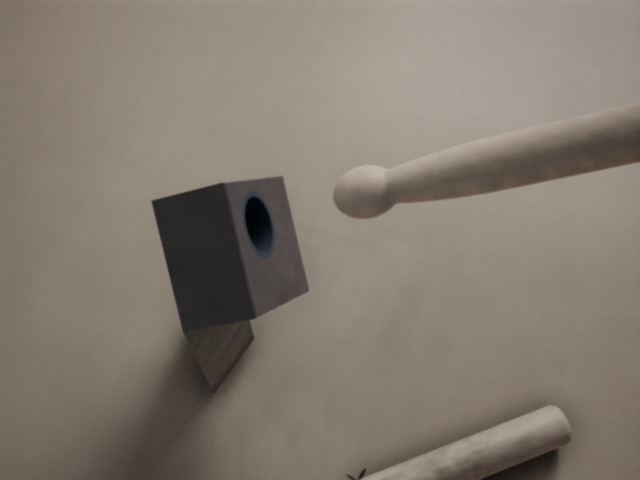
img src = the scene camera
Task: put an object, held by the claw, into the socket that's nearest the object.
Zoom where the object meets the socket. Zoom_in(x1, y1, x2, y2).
zoom_in(120, 10, 510, 400)
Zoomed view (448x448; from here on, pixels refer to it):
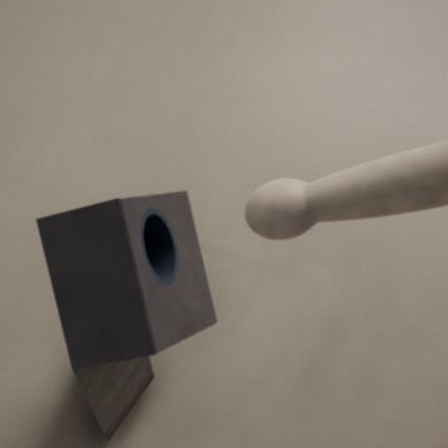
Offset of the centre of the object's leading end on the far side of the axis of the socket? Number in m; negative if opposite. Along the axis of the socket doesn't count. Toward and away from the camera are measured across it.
0.005
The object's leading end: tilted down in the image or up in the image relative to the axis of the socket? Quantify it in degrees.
up, 1°
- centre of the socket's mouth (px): (159, 246)
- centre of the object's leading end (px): (246, 217)
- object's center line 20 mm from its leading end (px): (322, 200)
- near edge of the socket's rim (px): (145, 249)
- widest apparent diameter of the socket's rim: 66 px
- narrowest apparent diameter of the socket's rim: 28 px
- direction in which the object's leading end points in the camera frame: [-0.92, 0.18, 0.35]
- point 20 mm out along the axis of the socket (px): (231, 230)
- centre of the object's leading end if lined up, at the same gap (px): (242, 227)
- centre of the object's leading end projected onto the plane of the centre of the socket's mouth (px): (165, 236)
